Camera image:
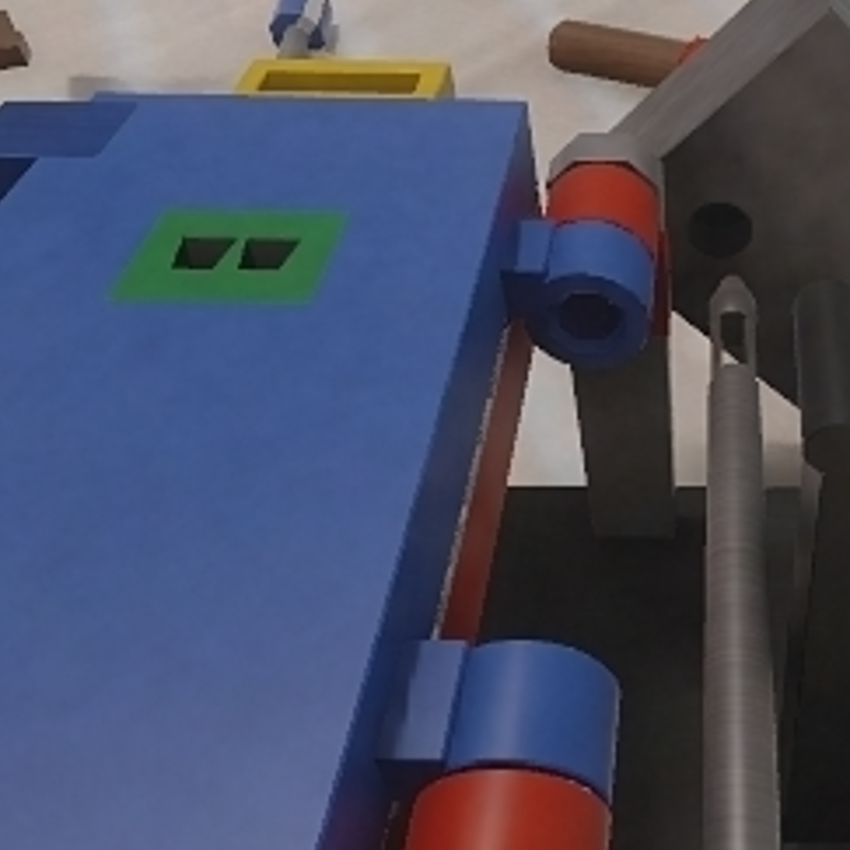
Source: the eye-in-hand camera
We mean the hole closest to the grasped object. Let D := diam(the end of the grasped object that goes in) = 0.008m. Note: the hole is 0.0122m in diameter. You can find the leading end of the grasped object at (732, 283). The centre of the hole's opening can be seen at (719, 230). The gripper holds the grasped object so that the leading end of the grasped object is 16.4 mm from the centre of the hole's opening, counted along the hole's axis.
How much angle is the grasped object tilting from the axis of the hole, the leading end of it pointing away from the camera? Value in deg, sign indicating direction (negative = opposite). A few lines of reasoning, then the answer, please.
Leading end at (732, 283)
50 mm back along its center line: (735, 494)
If it were straight, that would be at (731, 504)
The difference has a component of 9.9 px towards the camera
At about 4.69 px/mm, that's 9.9 / 4.69 = 2.1 mm
Its back end leans asin(2.1 / 50) = 2° that way, so its leading end points away from the camera
=> 2

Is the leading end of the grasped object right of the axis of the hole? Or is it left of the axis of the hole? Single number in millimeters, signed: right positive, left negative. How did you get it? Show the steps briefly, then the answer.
Leading end at (732, 283), hole at (719, 230)
Gap along the axis ≈ 16.4 mm
Pushed straight in, it lands at (732, 228)
Its miss has a component of 12.6 px right
Scale that way ≈ 5.43 px/mm
Offset = 12.6 / 5.43 = 2.3 mm
=> 2.3

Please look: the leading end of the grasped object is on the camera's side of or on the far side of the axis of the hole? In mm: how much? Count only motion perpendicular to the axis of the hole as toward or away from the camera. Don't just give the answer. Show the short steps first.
Leading end at (732, 283), hole at (719, 230)
Gap along the axis ≈ 16.4 mm
Pushed straight in, it lands at (732, 228)
Its miss has a component of 2.5 px towards the camera
Scale that way ≈ 4.54 px/mm
Offset = 2.5 / 4.54 = 0.6 mm
=> Camera's side, 0.6 mm

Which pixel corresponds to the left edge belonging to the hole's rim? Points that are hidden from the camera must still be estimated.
(686, 230)

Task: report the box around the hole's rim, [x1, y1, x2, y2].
[686, 202, 752, 257]

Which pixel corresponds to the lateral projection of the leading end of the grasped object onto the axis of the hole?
(718, 285)
